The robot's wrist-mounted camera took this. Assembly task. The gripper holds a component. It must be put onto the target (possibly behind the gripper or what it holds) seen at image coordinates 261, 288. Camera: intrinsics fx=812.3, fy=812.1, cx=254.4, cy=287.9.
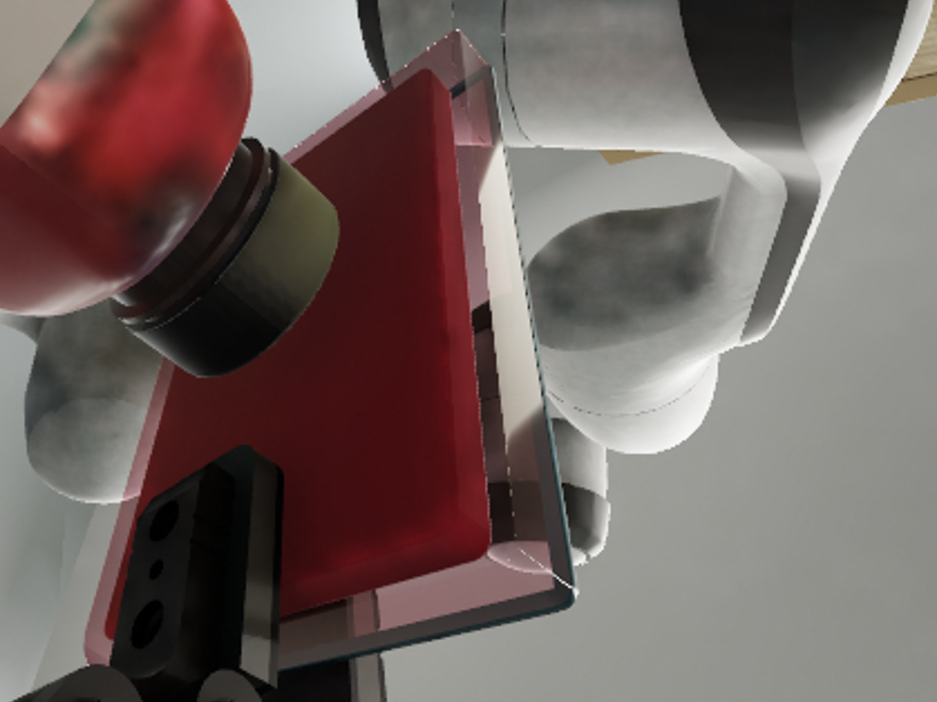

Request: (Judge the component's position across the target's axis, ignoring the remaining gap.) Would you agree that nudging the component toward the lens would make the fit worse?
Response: Yes
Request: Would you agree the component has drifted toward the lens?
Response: Yes
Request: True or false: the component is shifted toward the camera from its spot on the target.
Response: True
